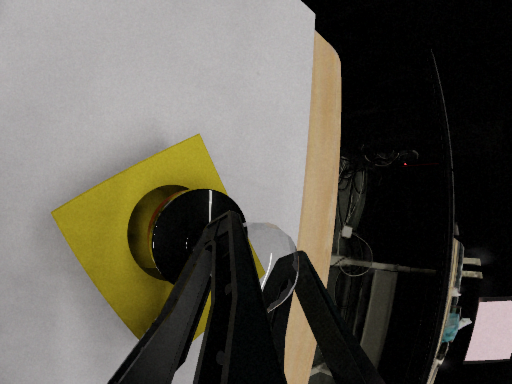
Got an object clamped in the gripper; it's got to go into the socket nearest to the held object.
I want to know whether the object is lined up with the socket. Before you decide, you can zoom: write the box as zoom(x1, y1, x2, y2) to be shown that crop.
zoom(140, 100, 400, 360)
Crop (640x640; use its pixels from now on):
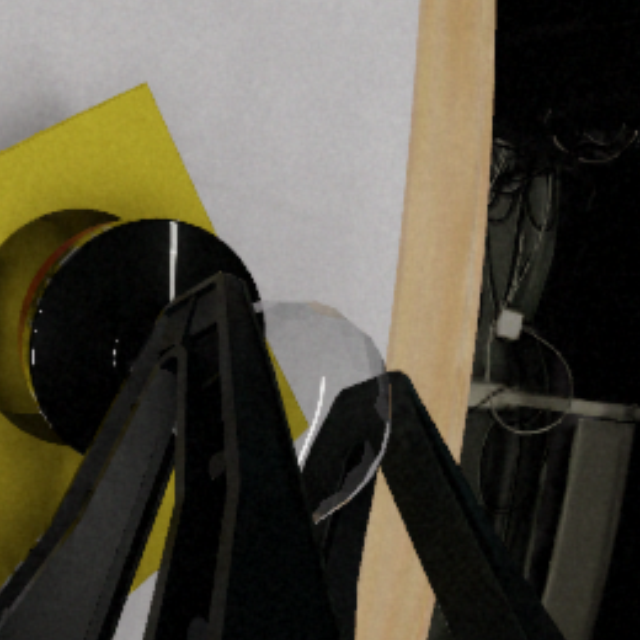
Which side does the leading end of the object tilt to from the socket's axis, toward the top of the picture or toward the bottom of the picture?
Up
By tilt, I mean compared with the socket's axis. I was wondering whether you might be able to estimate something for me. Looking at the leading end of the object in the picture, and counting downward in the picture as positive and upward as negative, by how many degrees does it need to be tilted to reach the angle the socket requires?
+8°
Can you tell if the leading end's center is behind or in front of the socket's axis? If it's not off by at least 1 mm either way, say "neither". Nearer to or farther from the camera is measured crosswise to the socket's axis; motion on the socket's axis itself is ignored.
Behind
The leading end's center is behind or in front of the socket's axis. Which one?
Behind
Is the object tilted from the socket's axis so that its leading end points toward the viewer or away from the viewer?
Away
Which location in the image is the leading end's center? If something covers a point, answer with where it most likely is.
(127, 333)
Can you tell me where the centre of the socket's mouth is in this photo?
(84, 328)
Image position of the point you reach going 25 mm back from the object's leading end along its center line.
(177, 361)
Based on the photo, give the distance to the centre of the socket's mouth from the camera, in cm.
14.5 cm
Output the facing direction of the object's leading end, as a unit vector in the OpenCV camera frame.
[-0.58, -0.07, 0.81]
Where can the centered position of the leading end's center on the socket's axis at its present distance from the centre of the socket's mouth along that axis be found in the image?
(94, 330)
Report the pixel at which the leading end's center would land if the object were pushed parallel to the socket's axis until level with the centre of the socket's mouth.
(116, 331)
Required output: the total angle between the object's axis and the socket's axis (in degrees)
9 deg
